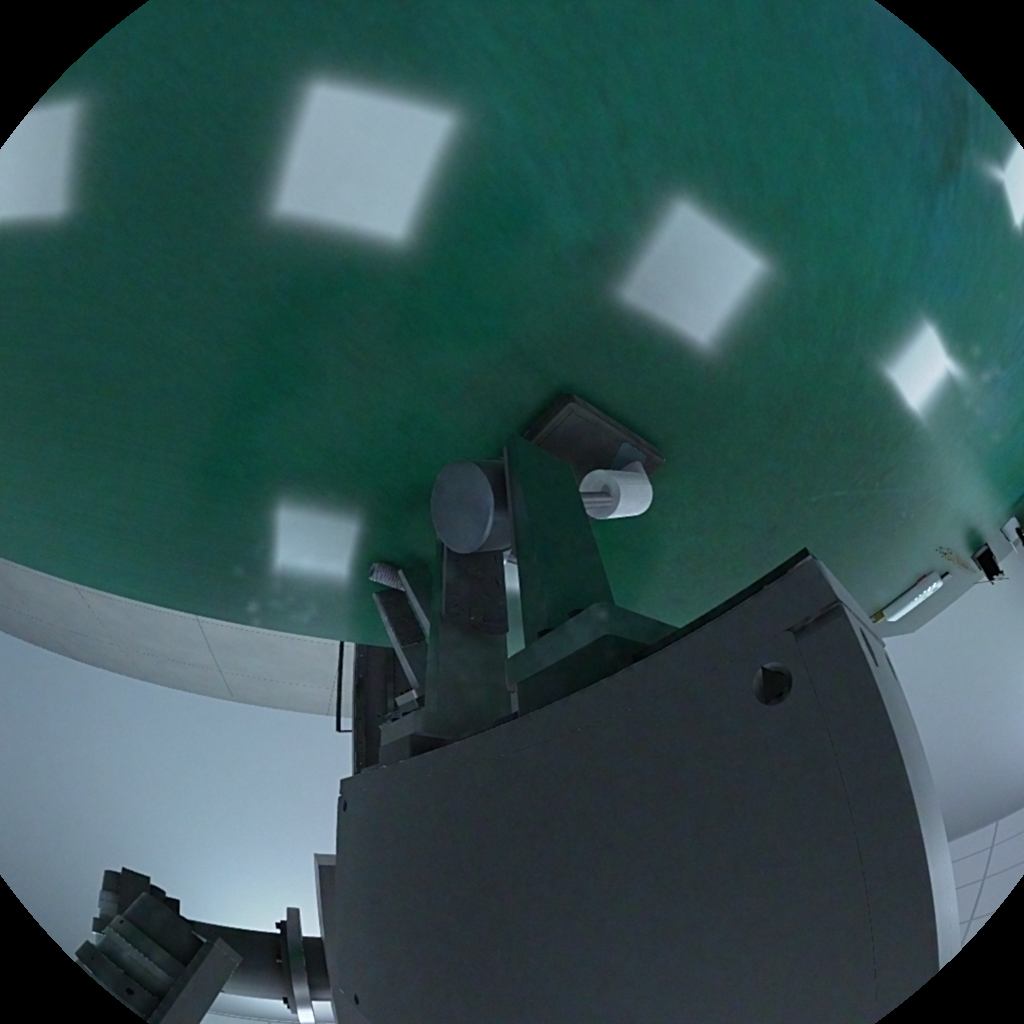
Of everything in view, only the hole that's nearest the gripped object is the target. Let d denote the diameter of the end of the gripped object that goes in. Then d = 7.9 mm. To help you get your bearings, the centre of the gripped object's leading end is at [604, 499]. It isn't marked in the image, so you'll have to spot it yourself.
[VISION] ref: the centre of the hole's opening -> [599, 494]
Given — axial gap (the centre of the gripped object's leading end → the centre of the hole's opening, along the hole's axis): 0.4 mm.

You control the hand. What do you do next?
Shift the gripped object 2.8 mm up in the image and 3.2 mm away from the camera. Then push it straight in.
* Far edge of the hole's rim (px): [587, 494]
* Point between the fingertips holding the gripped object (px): [502, 493]
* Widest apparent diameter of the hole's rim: 28 px
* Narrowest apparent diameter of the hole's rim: 24 px
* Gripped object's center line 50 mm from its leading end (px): [541, 502]
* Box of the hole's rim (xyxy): [587, 480, 611, 508]
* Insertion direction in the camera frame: [0.67, -0.04, 0.74]
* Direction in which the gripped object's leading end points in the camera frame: [0.66, -0.04, 0.75]
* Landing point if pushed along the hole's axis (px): [605, 499]
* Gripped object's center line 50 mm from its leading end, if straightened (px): [539, 502]
